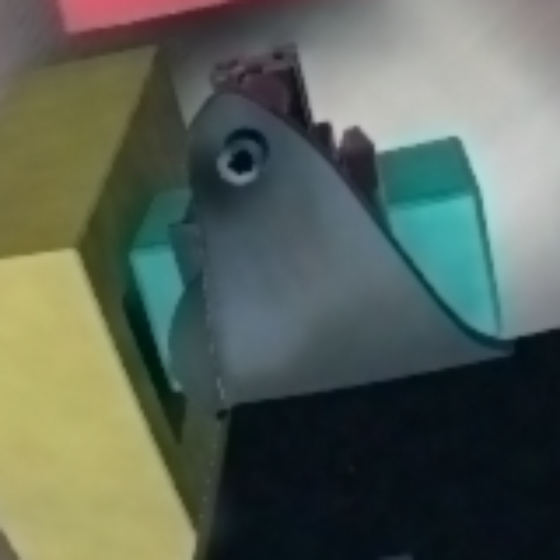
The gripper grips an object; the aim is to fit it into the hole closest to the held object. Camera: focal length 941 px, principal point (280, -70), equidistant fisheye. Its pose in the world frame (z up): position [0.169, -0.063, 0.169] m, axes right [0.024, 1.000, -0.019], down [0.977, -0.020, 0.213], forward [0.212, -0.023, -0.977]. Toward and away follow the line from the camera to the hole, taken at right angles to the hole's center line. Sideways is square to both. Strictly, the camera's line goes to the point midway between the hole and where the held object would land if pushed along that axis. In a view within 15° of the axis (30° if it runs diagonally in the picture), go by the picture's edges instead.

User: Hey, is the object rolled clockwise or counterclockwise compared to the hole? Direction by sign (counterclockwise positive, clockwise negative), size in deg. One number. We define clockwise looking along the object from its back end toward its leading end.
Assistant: -6
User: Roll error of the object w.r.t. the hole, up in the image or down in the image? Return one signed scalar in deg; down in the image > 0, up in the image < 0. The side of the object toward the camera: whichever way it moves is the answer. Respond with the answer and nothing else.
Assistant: -6
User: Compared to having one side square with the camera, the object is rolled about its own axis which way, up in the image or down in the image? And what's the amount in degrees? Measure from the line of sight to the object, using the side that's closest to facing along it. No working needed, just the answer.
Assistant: 26 deg down
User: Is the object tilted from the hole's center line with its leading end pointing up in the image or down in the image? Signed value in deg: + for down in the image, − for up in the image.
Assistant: -1
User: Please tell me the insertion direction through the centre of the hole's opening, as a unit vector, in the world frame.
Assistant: [0.21, -0.98, 0.00]
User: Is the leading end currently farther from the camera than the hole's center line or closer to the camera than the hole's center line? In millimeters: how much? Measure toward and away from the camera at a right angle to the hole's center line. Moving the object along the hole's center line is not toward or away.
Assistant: Unclear from this view: probably between 5.0 mm closer and 6.0 mm farther. A closer look or another angle would help.
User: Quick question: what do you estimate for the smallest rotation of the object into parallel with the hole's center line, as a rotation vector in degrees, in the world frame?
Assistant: [-1, 0, 1]
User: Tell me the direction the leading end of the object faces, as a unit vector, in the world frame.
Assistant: [0.20, -0.98, -0.01]
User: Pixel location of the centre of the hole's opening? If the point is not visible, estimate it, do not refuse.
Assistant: (162, 328)
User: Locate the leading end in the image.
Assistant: (161, 289)
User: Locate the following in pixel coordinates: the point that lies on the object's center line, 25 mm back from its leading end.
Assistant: (293, 268)
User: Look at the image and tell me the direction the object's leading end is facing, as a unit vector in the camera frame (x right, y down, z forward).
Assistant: [-0.97, 0.21, 0.08]
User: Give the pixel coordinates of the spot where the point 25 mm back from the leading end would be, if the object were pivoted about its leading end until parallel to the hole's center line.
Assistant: (292, 266)
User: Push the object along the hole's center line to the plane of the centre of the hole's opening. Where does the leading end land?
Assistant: (156, 290)
